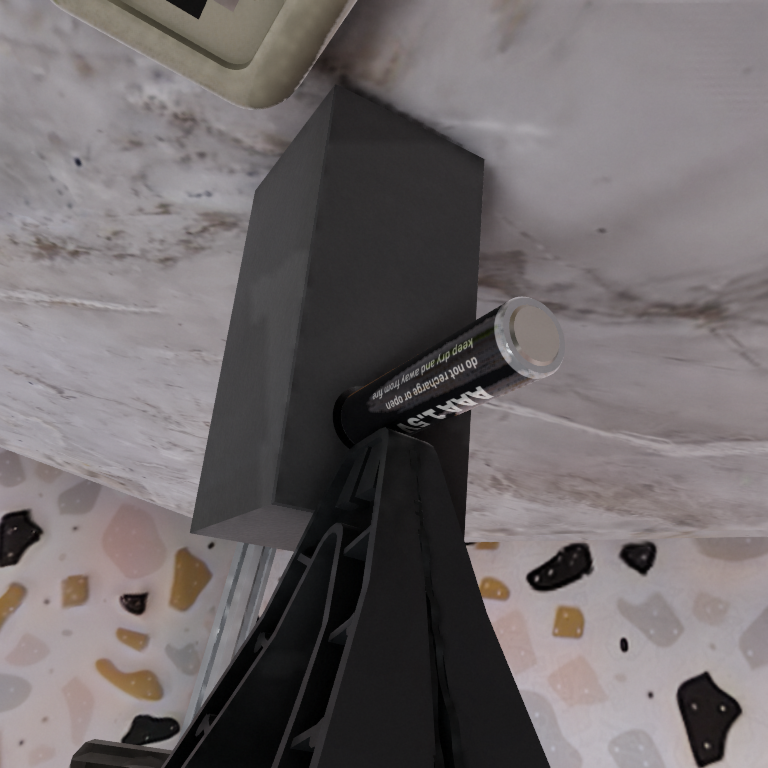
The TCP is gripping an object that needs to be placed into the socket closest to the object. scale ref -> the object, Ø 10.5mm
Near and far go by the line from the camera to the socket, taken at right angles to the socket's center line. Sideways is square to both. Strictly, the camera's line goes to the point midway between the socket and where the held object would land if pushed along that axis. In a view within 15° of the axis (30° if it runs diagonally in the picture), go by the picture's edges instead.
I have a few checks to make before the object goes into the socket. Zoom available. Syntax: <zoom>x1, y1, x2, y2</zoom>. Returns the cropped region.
<zoom>290, 280, 550, 540</zoom>
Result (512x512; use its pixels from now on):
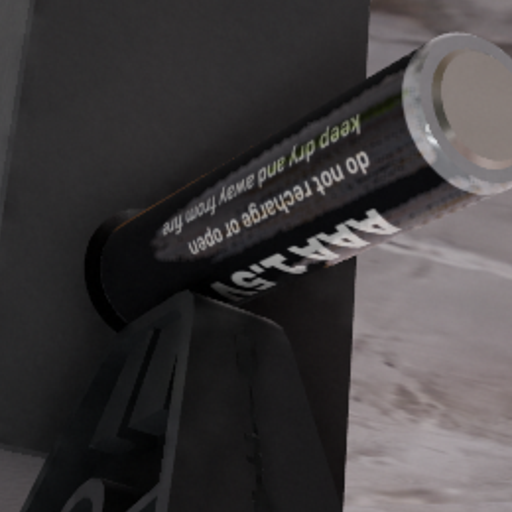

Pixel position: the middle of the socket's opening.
[146, 276]

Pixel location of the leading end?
[144, 280]

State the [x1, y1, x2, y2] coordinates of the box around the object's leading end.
[93, 226, 193, 336]

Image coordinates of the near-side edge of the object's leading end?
[99, 301]

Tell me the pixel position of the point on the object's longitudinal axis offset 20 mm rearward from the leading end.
[268, 216]

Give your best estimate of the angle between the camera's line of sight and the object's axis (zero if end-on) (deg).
32.1

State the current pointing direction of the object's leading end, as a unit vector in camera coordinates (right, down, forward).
[-0.50, 0.29, 0.82]

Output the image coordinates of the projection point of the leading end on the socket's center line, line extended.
[156, 271]

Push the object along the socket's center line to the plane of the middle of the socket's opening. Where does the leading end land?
[133, 285]

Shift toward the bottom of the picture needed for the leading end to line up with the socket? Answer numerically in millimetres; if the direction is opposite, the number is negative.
-0.3

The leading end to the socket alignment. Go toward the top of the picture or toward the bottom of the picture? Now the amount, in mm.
0.3 mm up

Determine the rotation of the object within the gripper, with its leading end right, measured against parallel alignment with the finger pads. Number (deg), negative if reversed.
-1.4

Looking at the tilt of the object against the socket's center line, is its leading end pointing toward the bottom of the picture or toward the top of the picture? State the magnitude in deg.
1.0° down

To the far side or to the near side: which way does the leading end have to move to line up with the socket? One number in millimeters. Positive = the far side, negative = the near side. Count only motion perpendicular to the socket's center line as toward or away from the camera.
+1.6

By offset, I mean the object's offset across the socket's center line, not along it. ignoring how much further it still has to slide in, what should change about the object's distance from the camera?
make it farther

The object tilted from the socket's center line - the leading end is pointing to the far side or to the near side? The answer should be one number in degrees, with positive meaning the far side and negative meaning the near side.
+0.4
